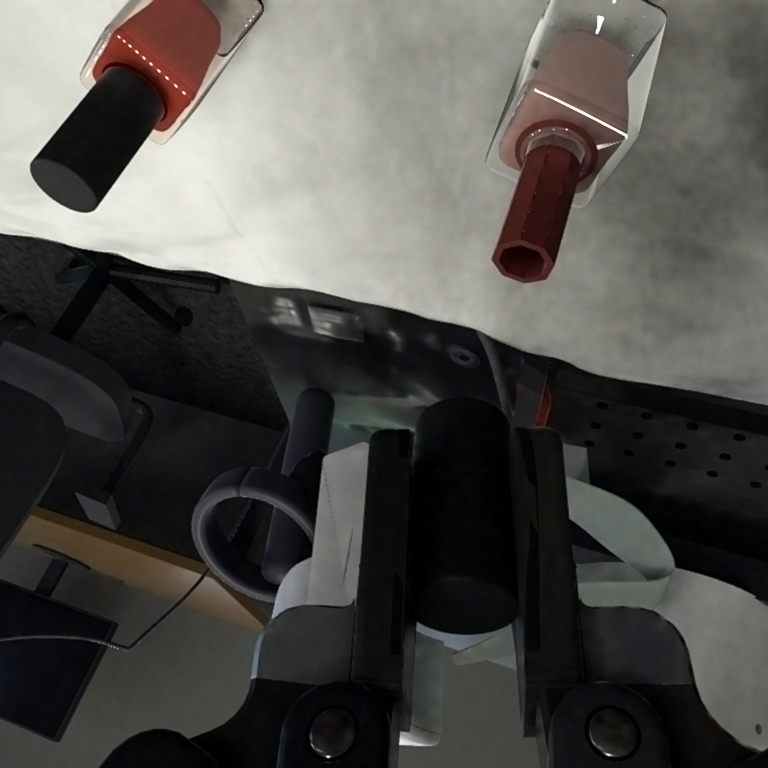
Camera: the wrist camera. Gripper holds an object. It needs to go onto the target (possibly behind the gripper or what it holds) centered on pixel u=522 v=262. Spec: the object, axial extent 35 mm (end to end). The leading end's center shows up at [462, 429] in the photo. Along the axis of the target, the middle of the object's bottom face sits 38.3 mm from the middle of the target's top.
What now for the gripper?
Tilt the object's rear end 13° left and 18° away from the camera, pivoting on its leading end. Move the object 0.14 cm right and 0.25 cm towards the camera. Then push it straight on.
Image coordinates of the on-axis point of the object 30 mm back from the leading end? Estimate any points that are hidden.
[462, 579]
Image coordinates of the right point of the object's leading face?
[508, 436]
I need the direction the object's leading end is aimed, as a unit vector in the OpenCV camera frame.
[0.08, -0.69, 0.72]
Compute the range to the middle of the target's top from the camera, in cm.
14.4 cm
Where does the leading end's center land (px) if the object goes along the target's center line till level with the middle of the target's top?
[513, 268]
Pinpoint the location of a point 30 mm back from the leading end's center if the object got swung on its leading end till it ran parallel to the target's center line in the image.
[411, 591]
